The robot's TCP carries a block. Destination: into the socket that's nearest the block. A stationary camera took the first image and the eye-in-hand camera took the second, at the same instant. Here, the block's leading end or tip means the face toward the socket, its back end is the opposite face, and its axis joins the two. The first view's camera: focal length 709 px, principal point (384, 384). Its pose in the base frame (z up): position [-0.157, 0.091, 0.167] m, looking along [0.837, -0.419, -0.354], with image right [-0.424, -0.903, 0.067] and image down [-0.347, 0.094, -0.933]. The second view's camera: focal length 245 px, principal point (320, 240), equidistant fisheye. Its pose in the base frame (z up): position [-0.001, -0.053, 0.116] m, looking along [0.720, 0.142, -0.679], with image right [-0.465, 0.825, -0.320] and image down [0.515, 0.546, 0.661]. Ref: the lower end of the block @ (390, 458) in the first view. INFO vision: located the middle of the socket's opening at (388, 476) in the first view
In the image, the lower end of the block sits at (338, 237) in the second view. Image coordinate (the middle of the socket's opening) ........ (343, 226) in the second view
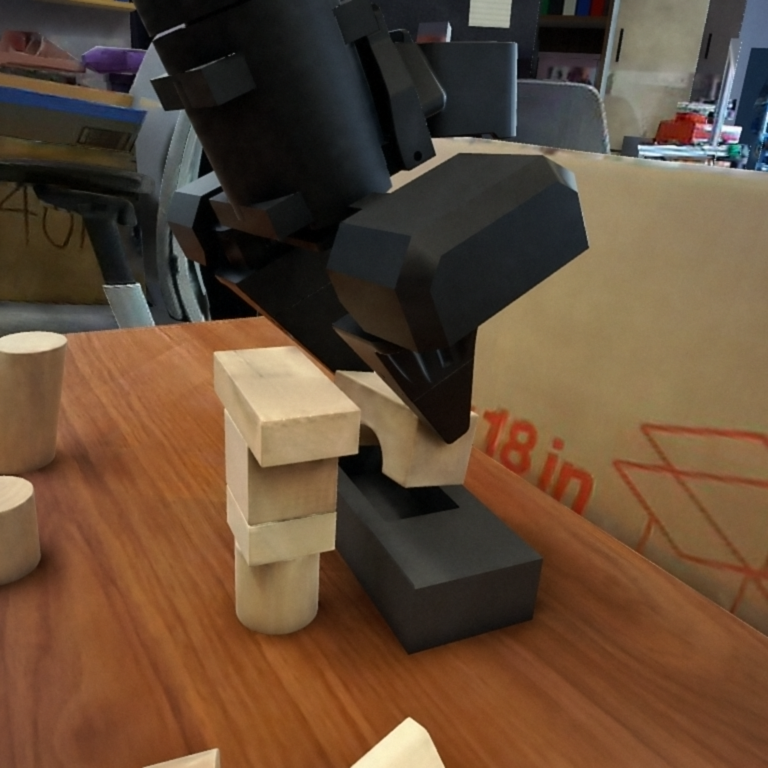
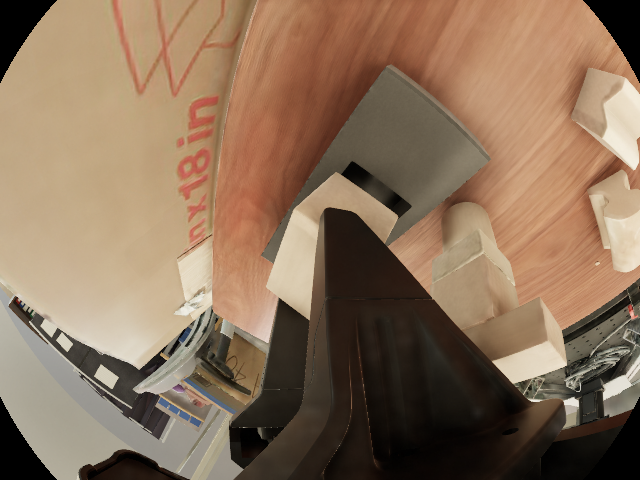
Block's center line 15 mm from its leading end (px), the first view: (397, 423)
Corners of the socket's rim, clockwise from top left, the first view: (324, 449), (390, 439), (460, 507), (386, 522)
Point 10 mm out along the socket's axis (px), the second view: (337, 239)
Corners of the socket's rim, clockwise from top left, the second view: (352, 160), (412, 206), (336, 271), (290, 241)
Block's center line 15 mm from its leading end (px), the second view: (321, 258)
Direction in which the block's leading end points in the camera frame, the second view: [0.50, -0.59, 0.63]
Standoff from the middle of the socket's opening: 8.4 mm
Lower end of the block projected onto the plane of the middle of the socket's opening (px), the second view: (342, 226)
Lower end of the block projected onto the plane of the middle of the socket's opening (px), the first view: (388, 476)
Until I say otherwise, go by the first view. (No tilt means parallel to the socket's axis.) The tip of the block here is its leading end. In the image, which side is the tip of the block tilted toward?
Left
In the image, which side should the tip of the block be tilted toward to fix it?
Right
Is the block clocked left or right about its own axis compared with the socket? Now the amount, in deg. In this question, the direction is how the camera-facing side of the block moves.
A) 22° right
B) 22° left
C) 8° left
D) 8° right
D
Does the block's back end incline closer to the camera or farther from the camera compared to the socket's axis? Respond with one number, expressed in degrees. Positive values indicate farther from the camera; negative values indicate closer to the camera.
9
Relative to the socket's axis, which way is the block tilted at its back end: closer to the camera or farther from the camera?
Farther
